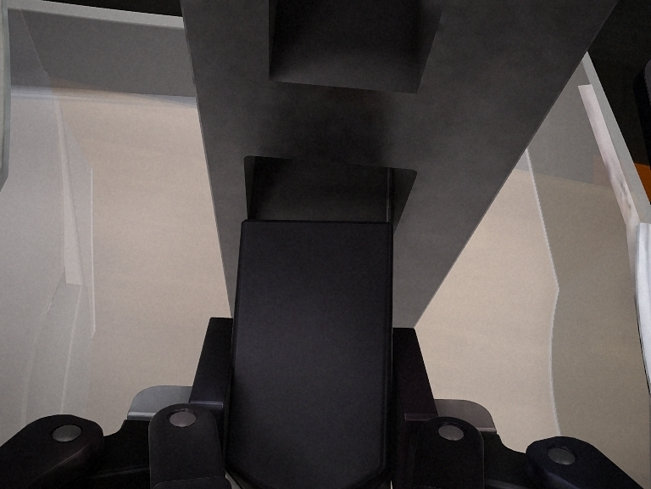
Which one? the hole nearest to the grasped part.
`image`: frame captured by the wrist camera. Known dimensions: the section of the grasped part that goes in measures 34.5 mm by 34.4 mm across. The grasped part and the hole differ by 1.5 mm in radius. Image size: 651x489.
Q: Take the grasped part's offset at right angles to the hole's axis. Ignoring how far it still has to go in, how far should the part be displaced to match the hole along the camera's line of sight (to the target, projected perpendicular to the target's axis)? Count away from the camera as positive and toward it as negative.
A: -7.3 mm

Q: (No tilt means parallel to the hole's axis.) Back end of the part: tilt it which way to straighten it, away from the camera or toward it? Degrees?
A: Toward the camera, 10°
